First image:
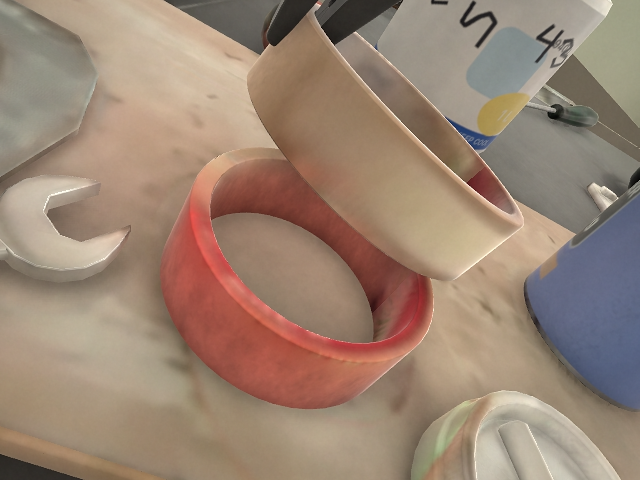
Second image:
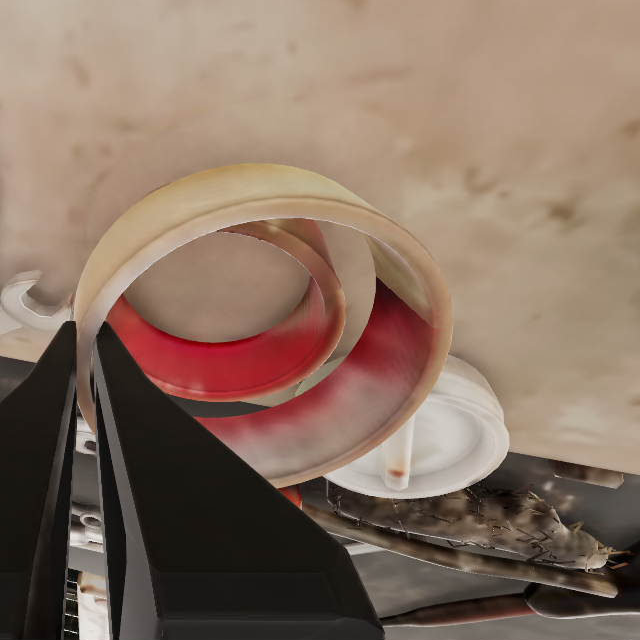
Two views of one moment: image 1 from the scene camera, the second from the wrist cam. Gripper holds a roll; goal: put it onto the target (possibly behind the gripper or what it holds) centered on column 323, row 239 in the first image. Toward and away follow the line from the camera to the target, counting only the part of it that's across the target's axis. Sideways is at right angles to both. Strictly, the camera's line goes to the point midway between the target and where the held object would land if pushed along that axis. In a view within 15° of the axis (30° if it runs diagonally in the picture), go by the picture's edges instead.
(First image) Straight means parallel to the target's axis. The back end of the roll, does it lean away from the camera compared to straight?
Yes
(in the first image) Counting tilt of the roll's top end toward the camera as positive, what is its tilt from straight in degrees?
-12°
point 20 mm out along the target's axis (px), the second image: [208, 369]
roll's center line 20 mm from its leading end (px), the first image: [410, 118]
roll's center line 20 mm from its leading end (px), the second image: [252, 364]
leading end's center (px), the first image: [361, 168]
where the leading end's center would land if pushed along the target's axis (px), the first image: [334, 205]
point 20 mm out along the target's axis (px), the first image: [360, 190]
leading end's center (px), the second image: [229, 315]
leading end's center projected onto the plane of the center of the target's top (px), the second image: [227, 279]
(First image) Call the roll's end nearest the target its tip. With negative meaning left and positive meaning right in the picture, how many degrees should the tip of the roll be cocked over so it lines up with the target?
8°
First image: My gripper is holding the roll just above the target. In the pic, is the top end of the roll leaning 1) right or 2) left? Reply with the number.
1
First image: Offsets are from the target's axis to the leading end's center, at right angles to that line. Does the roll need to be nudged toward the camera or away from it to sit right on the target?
Toward it
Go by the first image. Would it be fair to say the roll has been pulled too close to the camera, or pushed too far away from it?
pushed
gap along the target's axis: 16.2 mm
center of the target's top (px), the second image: [208, 322]
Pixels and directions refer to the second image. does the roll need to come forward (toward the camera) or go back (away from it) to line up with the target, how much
back, 17.2 mm
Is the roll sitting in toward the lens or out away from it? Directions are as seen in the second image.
in
